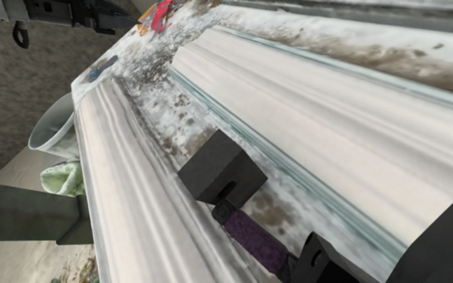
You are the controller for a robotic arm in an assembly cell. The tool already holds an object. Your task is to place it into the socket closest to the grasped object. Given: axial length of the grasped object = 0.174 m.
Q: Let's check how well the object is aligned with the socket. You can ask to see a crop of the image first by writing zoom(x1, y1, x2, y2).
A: zoom(160, 133, 310, 283)
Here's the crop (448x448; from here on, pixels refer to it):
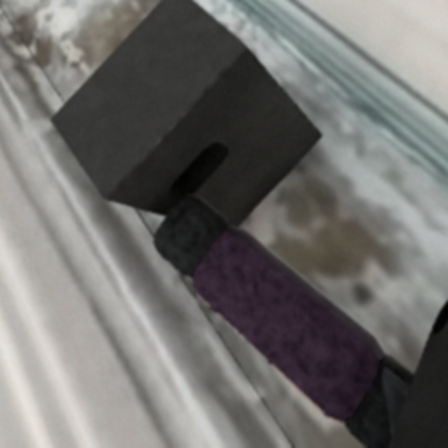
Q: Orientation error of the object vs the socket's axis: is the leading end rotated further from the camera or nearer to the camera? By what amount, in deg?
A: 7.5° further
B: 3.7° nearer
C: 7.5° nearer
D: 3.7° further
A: C
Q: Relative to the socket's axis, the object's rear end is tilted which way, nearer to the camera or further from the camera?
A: further
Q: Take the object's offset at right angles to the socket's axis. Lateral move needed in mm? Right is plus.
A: 14 mm
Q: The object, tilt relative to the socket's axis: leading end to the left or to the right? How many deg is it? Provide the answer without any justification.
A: left, 10.3°
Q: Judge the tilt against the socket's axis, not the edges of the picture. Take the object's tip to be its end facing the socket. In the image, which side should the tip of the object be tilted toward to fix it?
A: Right
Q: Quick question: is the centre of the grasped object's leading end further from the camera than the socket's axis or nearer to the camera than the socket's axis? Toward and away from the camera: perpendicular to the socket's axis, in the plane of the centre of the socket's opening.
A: further
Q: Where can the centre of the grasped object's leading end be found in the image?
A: (169, 215)
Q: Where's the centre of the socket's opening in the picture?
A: (199, 172)
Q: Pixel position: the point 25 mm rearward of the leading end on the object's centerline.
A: (240, 278)
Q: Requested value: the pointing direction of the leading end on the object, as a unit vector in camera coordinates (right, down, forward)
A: [-0.76, -0.49, 0.44]
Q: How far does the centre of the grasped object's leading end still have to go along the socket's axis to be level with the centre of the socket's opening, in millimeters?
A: 2 mm
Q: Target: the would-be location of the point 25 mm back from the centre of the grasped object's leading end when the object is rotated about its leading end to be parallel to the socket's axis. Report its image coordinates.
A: (226, 290)
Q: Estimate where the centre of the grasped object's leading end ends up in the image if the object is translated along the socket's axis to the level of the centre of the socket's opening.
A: (164, 209)
